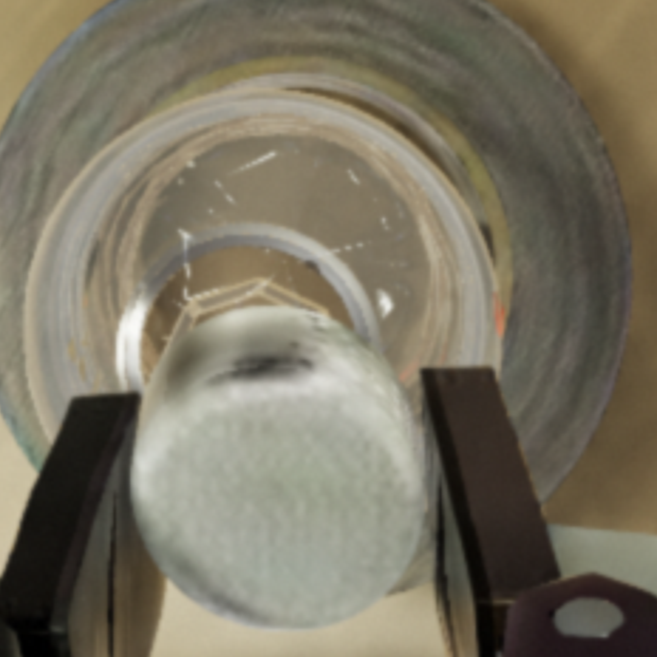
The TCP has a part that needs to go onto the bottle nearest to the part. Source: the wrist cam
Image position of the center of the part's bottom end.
(277, 437)
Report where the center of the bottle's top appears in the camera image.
(254, 382)
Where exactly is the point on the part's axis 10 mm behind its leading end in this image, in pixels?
(273, 492)
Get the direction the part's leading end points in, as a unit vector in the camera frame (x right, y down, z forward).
[0.12, -0.27, 0.96]
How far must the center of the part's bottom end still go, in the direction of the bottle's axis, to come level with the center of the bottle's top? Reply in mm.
Can't tell exactly when looking along the axis: probably 21 to 41 mm. A look from the side would help.
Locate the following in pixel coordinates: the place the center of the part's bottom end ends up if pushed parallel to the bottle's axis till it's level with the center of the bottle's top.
(281, 405)
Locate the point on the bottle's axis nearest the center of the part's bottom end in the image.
(246, 410)
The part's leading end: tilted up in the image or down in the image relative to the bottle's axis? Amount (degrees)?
Up, 20°
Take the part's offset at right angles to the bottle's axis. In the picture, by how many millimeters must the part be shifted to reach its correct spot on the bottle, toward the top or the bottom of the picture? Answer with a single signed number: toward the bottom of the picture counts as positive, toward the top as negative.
-2.5 mm
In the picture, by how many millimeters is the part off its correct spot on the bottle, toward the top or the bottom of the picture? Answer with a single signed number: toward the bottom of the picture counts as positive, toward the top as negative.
+2.5 mm
